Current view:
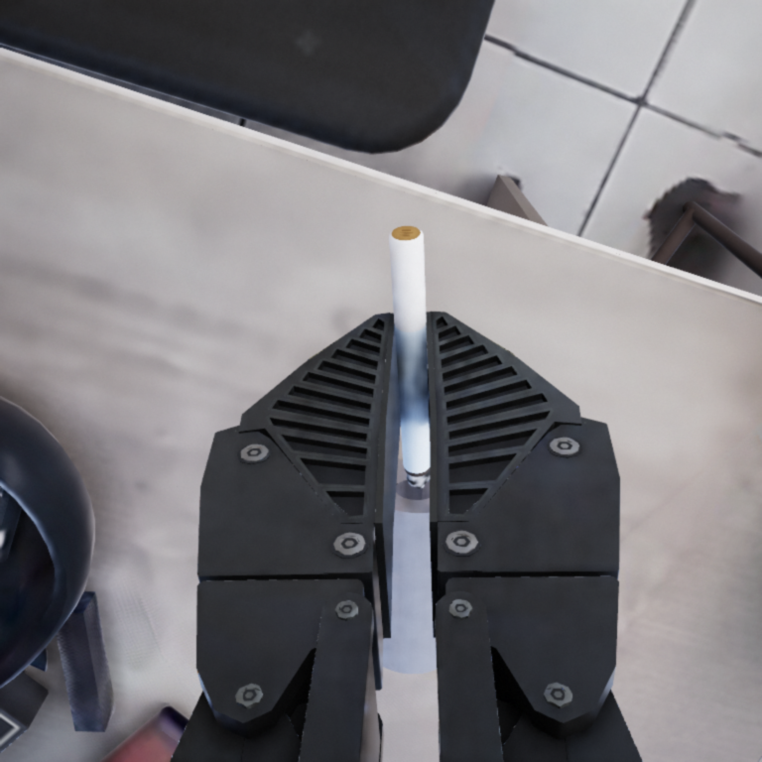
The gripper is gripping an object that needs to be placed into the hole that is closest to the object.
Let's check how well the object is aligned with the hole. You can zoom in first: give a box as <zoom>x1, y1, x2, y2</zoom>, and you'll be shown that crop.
<zoom>290, 330, 500, 540</zoom>
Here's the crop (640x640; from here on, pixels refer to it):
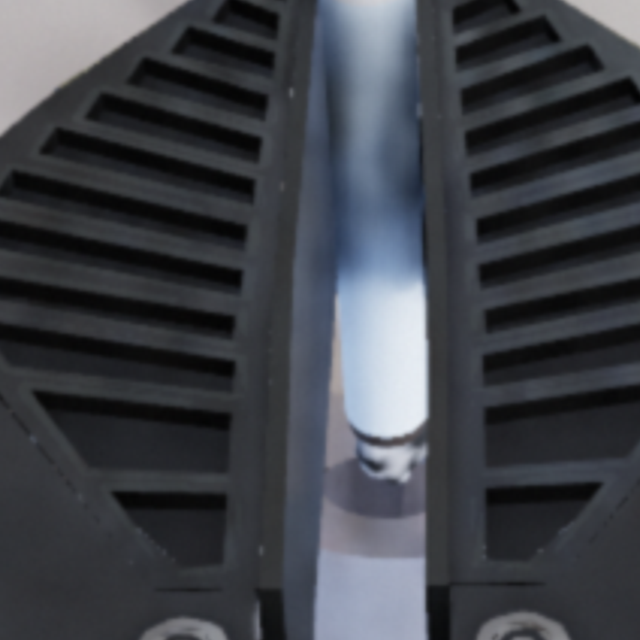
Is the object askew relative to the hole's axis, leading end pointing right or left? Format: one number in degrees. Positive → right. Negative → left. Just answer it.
3.4
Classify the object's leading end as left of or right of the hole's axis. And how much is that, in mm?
right, 0.4 mm
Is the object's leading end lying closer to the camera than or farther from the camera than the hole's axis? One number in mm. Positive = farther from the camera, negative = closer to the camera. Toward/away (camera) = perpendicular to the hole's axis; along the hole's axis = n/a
-2.0
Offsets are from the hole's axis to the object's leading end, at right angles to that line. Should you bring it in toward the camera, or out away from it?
Out away from it
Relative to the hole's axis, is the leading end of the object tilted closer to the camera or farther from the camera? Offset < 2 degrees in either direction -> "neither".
farther
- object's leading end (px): (390, 470)
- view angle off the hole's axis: 60.6 degrees
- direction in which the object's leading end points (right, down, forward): [0.06, 0.77, 0.64]
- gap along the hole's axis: 2.5 mm
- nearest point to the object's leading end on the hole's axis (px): (385, 457)
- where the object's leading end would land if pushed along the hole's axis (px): (389, 497)
